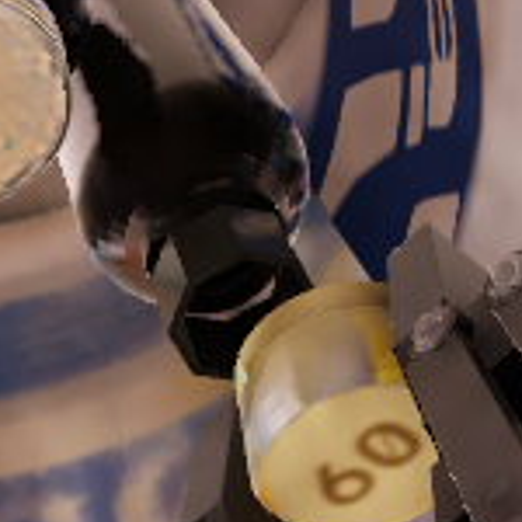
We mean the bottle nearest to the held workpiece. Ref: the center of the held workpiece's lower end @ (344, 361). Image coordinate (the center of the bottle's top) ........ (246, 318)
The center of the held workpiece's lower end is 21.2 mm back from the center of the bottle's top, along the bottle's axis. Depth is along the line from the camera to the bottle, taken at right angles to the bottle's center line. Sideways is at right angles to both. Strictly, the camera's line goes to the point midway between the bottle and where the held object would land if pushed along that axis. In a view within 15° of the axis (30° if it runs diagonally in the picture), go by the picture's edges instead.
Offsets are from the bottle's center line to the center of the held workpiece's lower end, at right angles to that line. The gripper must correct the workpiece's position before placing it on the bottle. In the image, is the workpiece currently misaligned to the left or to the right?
To the right

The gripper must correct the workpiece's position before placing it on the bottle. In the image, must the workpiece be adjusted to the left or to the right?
To the left

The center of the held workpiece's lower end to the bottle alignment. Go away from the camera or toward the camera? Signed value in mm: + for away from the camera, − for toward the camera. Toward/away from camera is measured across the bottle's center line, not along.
3.2

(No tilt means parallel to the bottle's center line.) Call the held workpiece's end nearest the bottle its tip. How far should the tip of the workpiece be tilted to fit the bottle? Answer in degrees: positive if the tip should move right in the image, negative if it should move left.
-12°

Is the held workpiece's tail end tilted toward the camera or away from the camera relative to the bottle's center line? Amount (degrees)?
Away, 2°
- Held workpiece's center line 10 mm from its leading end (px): (357, 420)
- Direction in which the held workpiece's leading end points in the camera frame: [-0.14, -0.49, 0.86]
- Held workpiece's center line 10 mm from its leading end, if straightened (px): (372, 411)
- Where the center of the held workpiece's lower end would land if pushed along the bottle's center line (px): (296, 271)
